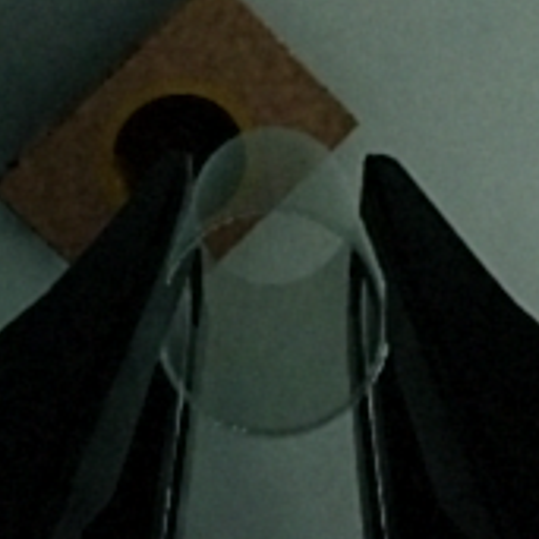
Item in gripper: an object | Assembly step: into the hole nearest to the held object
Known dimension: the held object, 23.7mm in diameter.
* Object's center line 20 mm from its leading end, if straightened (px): [295, 259]

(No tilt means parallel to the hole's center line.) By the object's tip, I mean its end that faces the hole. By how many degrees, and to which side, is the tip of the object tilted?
7° to the right

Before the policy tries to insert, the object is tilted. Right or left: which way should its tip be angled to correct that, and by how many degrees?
Left, 7 degrees
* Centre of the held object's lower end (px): [272, 205]
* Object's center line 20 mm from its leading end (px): [272, 251]

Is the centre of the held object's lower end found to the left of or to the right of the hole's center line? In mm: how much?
12.7 mm right
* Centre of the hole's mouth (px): [179, 160]
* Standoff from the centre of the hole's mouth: 26.8 mm
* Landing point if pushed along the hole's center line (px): [251, 158]

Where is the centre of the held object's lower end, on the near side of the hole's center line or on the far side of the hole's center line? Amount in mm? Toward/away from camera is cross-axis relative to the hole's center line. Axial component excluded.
3.3 mm to the far side

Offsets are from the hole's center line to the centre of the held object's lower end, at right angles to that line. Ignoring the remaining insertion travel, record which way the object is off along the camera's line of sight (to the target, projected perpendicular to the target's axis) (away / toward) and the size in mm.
Away, 3.3 mm

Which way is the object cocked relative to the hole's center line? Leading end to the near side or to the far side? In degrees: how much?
5 deg to the far side

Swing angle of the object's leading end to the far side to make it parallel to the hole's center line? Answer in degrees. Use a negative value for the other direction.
-5
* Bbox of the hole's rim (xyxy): [111, 94, 246, 225]
